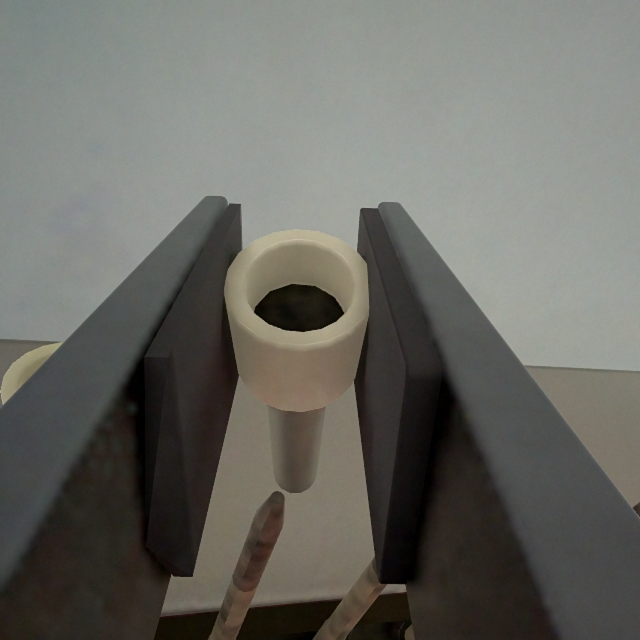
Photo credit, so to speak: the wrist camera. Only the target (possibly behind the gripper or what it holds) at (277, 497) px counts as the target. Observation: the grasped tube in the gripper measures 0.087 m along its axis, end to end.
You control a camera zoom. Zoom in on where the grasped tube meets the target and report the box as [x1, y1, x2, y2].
[230, 370, 380, 520]
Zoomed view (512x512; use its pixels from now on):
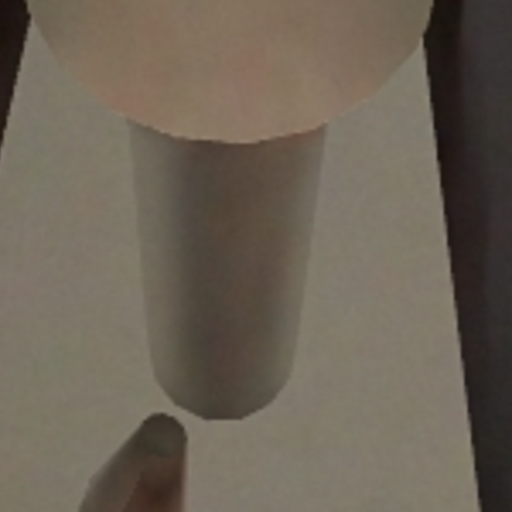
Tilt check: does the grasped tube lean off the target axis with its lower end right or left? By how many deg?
right, 6 degrees
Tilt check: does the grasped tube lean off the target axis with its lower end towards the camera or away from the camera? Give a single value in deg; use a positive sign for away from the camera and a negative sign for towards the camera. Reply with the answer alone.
19
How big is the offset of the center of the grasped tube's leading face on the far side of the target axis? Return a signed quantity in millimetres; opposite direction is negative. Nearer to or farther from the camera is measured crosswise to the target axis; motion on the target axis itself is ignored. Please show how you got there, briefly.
Lower end at (222, 346), target at (161, 435)
Gap along the axis ≈ 4.9 mm
Pushed straight on, it lands at (209, 378)
Its miss has a component of 71.1 px away from the camera
Scale that way ≈ 10.75 px/mm
Offset = 71.1 / 10.75 = 6.6 mm
Answer: 6.6
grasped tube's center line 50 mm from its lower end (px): (229, 82)
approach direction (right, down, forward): [-0.25, 0.73, 0.63]
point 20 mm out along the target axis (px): (217, 294)
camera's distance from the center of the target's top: 15.3 cm
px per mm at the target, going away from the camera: 11.1
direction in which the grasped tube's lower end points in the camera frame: [-0.05, 0.55, 0.83]
